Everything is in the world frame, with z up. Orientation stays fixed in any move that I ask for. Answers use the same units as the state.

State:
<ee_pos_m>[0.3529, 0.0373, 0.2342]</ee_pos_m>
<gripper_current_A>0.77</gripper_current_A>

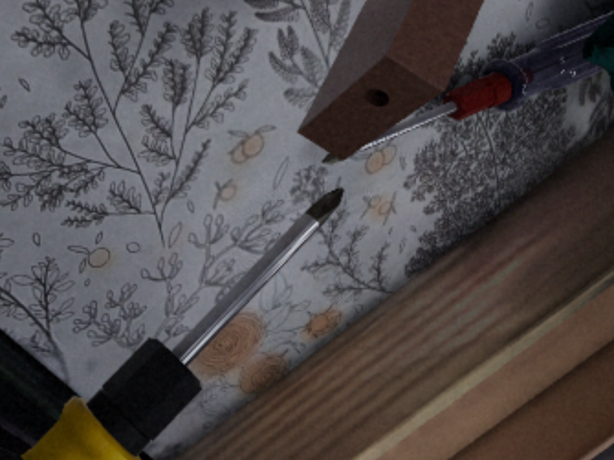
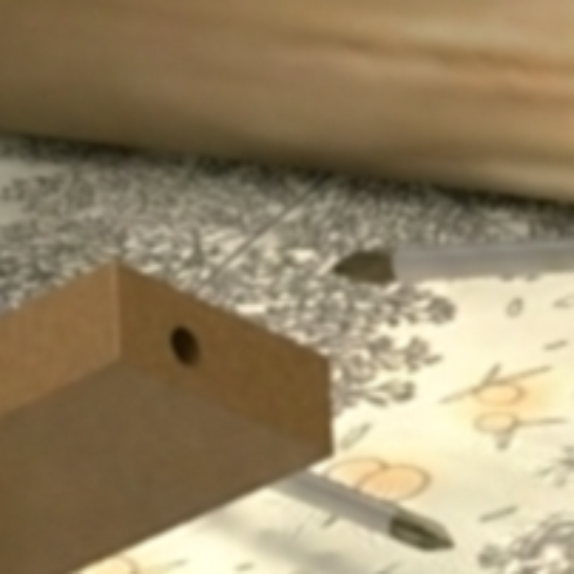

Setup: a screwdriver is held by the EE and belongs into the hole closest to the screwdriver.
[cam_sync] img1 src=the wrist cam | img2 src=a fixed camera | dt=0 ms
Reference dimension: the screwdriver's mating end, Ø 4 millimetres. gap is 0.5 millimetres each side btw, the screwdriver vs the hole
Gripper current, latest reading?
0.77 A
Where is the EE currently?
[0.3529, 0.0373, 0.2342]
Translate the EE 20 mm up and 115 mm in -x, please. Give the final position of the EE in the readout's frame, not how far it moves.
[0.2379, 0.0373, 0.2542]
